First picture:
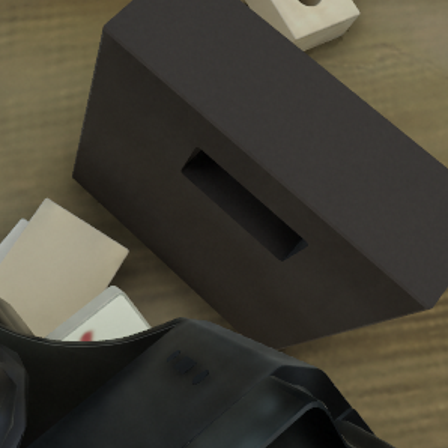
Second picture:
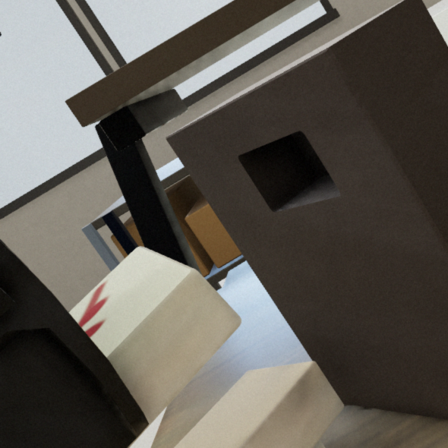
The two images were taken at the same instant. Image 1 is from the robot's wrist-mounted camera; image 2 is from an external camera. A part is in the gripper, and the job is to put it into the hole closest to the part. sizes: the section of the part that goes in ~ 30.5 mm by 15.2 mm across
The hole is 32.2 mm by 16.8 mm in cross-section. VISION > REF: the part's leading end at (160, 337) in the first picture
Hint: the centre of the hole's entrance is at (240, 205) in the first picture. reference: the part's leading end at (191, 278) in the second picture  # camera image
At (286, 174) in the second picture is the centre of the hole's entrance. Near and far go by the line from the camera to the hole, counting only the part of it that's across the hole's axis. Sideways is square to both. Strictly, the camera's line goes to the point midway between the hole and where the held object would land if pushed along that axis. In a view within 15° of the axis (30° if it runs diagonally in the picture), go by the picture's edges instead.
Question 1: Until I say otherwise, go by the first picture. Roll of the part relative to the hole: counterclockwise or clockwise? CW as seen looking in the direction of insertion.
clockwise
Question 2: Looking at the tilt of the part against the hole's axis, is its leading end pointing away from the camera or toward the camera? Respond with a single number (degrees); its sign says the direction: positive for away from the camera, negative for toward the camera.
-10.5
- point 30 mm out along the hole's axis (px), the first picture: (155, 299)
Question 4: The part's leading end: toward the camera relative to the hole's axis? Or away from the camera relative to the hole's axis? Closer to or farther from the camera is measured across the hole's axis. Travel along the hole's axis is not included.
away
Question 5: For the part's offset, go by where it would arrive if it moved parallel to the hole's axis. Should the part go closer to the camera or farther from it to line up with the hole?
Closer
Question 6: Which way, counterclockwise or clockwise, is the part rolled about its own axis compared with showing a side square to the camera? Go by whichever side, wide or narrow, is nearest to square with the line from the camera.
clockwise
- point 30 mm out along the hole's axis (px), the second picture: (183, 249)
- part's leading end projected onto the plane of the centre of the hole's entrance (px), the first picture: (255, 229)
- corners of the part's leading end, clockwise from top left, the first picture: (113, 282), (121, 288), (212, 399), (195, 381)
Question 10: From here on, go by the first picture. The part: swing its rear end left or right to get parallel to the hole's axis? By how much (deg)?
right, 7.0°
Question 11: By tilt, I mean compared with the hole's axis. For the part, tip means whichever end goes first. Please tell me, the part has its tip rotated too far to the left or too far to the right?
Too far to the right.
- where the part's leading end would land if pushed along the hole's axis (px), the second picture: (310, 186)
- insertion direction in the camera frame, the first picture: [0.69, -0.66, 0.30]
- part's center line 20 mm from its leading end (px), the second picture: (115, 357)
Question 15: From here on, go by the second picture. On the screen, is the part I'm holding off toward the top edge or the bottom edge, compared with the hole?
bottom
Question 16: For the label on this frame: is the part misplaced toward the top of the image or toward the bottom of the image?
Bottom
